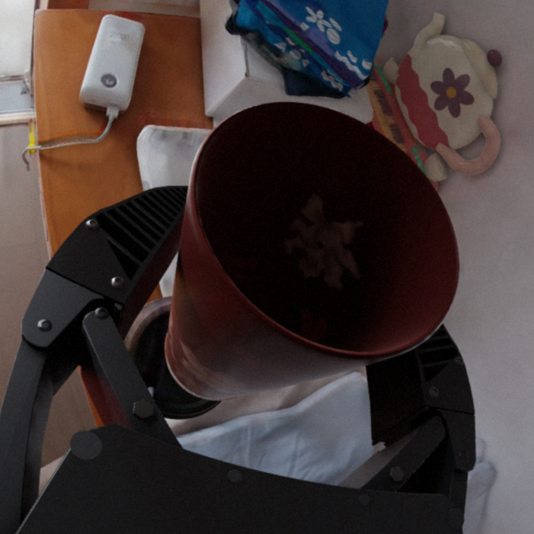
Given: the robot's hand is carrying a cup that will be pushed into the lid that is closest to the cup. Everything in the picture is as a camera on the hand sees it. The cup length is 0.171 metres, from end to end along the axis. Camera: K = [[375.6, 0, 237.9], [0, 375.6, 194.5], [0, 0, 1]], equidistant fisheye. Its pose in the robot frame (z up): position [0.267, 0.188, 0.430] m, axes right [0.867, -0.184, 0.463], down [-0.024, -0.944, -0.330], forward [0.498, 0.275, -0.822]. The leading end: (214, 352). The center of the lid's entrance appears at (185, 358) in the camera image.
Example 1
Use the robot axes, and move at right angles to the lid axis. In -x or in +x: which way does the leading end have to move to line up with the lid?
-x
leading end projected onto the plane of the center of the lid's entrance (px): (201, 351)
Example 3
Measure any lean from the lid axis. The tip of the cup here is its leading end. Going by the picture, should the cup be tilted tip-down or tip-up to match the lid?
tip-up
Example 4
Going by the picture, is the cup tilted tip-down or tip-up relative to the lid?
tip-down
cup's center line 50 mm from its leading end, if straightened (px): (252, 356)
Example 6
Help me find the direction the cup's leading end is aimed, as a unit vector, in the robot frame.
[0.14, -0.30, -0.95]
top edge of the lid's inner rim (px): (192, 309)
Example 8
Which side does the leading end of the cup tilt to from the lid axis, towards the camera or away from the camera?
away
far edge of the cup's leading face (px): (260, 355)
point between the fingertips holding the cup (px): (291, 232)
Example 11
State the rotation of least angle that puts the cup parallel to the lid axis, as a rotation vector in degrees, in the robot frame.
[17, 8, 0]
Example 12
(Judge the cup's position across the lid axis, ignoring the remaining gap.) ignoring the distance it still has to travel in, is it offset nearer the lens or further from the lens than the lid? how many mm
further from the lens, 11.3 mm
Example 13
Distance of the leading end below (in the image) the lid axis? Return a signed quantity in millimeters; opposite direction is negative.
-6.8
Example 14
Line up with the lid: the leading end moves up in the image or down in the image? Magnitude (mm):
down, 6.8 mm
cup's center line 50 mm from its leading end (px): (233, 332)
